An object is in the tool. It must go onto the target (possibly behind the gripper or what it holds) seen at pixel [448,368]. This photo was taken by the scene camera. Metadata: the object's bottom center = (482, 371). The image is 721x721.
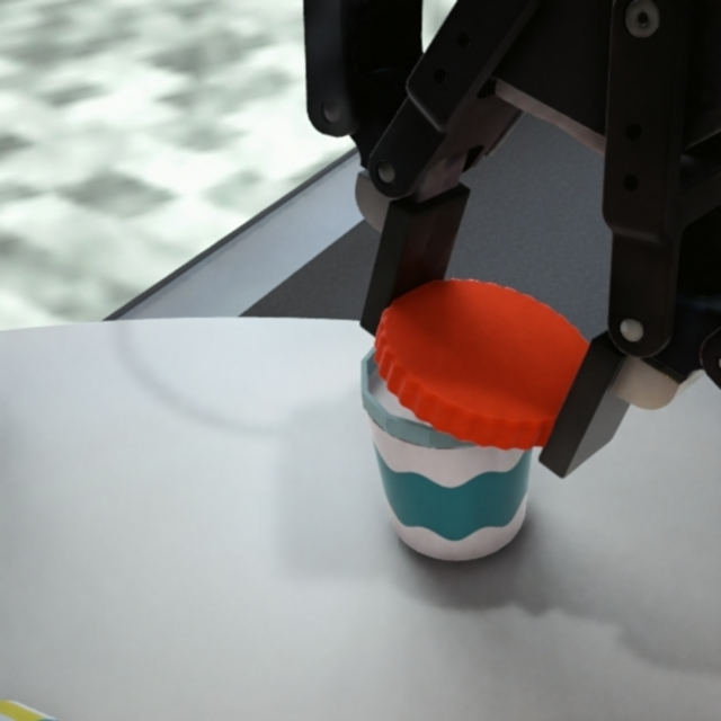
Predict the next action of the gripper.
Swing the object's tail end 17° left, pivoting on its bottom. Shift the object 8.0 mm left and 16.4 mm away from the camera. Then push it straight on.

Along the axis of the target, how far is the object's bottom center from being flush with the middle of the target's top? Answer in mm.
12.3 mm

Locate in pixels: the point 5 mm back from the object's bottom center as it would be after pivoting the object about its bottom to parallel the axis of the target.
(481, 354)

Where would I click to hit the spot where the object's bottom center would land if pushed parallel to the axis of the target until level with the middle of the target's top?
(483, 410)
